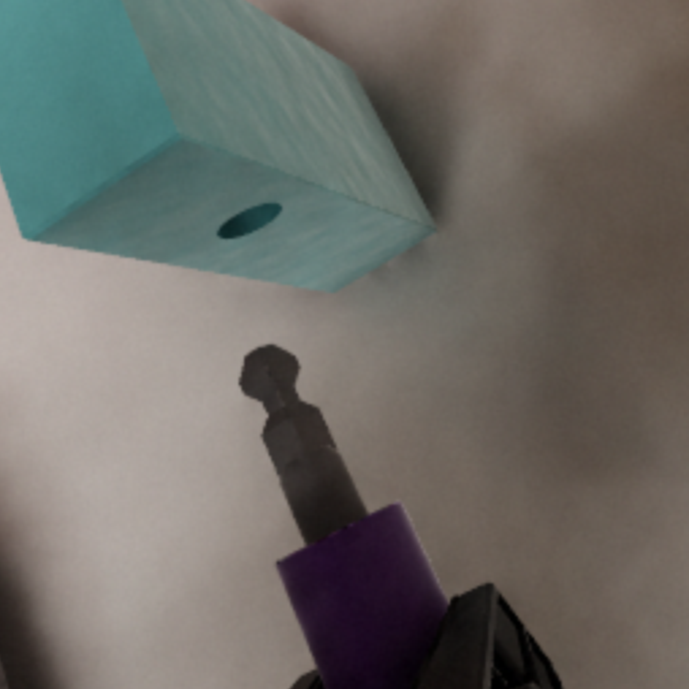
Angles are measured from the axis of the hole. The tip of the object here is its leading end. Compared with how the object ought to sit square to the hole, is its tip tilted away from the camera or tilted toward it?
Toward it
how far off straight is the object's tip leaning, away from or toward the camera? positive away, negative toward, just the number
-3°
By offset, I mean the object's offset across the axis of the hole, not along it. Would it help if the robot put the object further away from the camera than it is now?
Yes
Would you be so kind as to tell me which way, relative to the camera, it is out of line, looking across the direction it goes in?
Toward the camera
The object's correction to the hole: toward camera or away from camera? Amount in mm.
Away from camera, 8 mm.
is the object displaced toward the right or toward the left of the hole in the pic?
toward the left
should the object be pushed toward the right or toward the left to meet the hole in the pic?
toward the right
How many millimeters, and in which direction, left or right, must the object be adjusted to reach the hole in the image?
6 mm, right
